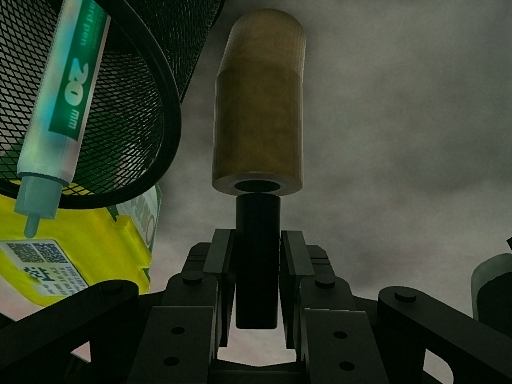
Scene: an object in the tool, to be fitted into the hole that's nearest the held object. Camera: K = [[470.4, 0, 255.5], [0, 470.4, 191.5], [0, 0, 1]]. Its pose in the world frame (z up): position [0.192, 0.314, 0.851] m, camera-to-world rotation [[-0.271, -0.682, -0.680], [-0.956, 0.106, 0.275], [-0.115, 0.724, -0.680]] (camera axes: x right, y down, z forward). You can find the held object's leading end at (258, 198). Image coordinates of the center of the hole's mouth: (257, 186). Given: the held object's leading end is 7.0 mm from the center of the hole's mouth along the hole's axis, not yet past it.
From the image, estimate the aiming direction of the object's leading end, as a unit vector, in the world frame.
[0.48, -0.05, -0.88]
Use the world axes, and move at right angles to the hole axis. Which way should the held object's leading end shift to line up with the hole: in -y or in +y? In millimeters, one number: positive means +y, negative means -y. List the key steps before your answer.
Move right ≈ -0.4 mm, along [-0.28, -0.96, -0.10]
Move away from the camera ≈ 9.7 mm, along [-0.83, 0.29, -0.47]
y: -0.4 × -0.96 + 9.7 × 0.29 = 3.2 mm
Final answer: +3.2
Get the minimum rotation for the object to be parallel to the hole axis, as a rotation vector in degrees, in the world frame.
[0, 0, 0]
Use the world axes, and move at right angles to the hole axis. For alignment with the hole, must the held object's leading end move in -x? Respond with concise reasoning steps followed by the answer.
Move right ≈ -0.4 mm, along [-0.28, -0.96, -0.10]
Move away from the camera ≈ 9.7 mm, along [-0.83, 0.29, -0.47]
x: -0.4 × -0.28 + 9.7 × -0.83 = -7.9 mm
Final answer: Yes
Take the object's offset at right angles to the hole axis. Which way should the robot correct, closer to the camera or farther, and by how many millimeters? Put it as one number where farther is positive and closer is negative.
+9.7 mm
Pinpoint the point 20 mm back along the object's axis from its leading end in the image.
(257, 256)
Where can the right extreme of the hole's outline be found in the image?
(280, 186)
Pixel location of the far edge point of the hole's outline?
(257, 192)
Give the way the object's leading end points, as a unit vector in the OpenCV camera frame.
[0.02, -0.97, 0.26]
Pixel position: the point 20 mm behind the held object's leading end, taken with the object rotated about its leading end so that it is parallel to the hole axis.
(257, 256)
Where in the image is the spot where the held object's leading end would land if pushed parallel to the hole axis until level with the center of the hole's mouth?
(258, 179)
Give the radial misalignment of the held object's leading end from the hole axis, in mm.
9.7
